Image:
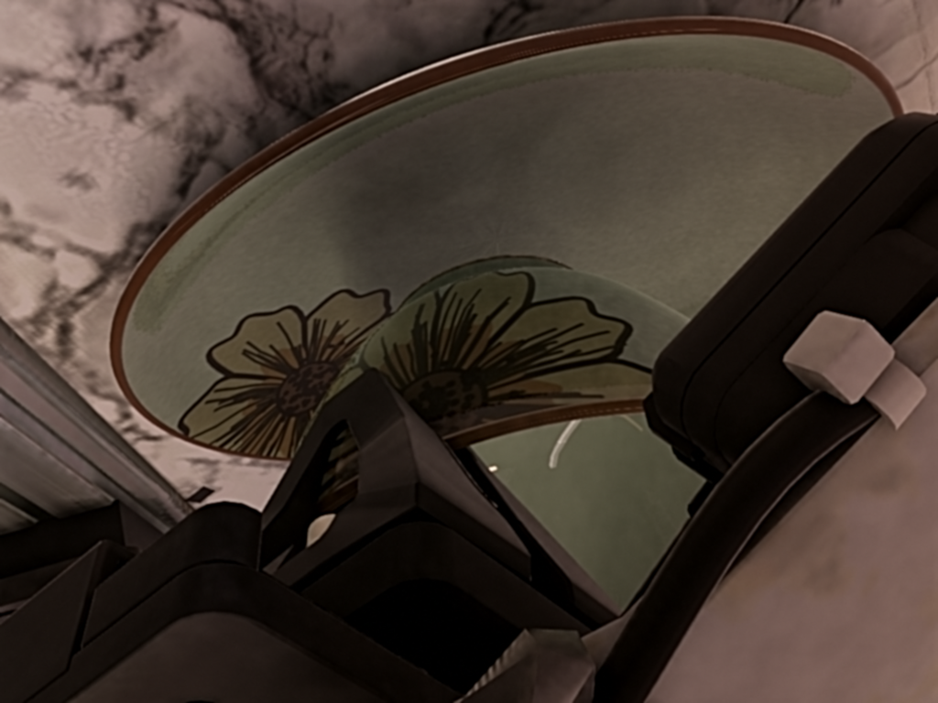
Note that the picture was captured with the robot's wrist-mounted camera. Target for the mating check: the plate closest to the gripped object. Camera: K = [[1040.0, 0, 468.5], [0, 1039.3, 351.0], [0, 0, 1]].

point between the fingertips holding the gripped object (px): (361, 397)
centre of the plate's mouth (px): (520, 308)
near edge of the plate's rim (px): (454, 81)
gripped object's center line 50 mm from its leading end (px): (535, 501)
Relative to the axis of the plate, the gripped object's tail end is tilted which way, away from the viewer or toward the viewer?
toward
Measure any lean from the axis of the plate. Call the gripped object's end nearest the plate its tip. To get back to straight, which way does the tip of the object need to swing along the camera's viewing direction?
Toward the camera
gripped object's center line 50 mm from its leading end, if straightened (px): (552, 512)
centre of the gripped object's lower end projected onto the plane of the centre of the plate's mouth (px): (484, 301)
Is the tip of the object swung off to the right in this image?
Yes.
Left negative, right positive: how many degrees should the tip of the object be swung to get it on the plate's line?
-3°
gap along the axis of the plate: 6 mm
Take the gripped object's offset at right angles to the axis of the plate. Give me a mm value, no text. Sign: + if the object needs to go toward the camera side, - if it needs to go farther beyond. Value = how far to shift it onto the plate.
-10
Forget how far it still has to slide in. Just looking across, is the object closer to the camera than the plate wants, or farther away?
closer
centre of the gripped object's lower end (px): (491, 321)
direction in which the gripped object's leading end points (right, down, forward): [-0.18, -0.80, 0.57]
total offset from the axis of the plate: 13 mm
